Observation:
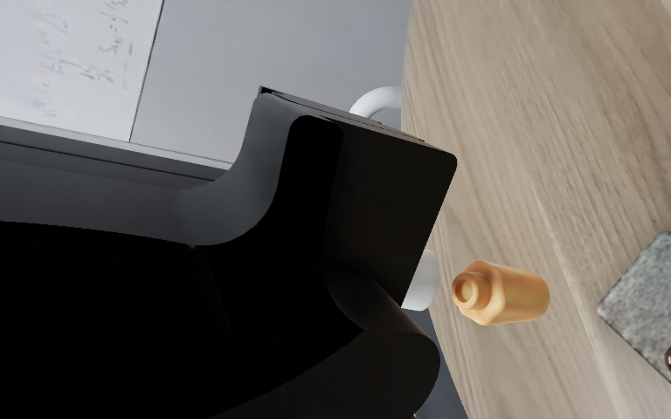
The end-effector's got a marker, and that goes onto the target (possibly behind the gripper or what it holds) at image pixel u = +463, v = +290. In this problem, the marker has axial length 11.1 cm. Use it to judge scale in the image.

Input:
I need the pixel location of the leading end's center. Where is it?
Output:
(423, 280)
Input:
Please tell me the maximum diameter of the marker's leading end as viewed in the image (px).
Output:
61 px
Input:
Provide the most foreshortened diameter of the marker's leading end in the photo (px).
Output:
32 px
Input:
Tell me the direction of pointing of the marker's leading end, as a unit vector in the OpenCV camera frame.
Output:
[0.93, 0.23, 0.30]
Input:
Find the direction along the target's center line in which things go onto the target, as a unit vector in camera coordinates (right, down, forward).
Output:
[0.87, 0.15, 0.47]
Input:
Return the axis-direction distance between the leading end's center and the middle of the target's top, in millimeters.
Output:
12.5 mm
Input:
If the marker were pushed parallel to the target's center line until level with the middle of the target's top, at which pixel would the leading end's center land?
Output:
(455, 283)
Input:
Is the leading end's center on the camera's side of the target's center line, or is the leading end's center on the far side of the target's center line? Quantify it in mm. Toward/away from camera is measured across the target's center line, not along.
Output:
far side, 3.3 mm
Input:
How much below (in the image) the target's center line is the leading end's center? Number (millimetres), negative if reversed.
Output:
-1.9
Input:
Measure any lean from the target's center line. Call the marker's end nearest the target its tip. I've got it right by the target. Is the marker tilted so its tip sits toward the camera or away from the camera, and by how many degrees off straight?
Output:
Tip toward the camera, 10°
